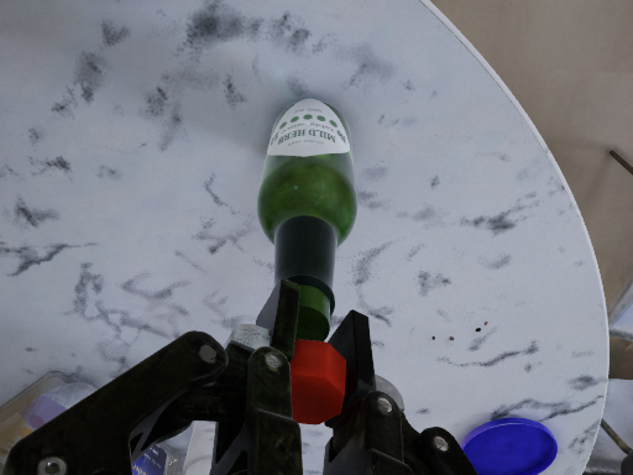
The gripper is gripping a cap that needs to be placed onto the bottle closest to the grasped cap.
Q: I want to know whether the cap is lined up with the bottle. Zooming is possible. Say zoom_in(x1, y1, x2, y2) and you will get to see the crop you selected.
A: zoom_in(250, 270, 390, 410)
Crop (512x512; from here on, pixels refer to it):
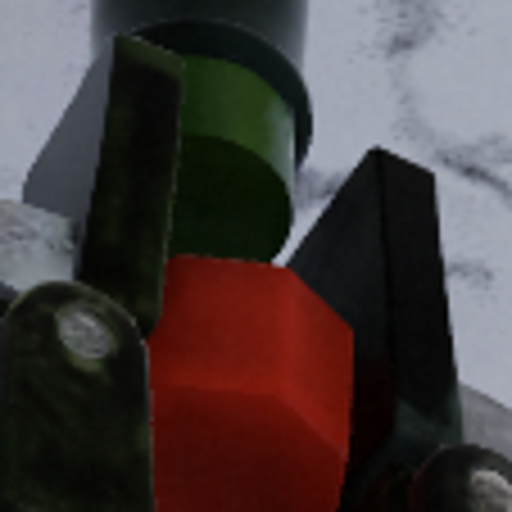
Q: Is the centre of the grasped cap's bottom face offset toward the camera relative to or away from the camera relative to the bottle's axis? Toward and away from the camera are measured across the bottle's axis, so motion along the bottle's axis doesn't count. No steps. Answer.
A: Away
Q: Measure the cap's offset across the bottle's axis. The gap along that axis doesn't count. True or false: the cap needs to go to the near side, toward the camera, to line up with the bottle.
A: True
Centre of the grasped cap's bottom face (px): [217, 354]
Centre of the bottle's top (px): [188, 215]
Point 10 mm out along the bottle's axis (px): [184, 290]
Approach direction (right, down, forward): [0.01, -0.54, 0.84]
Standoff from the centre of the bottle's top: 15.9 mm
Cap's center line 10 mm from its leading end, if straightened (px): [214, 441]
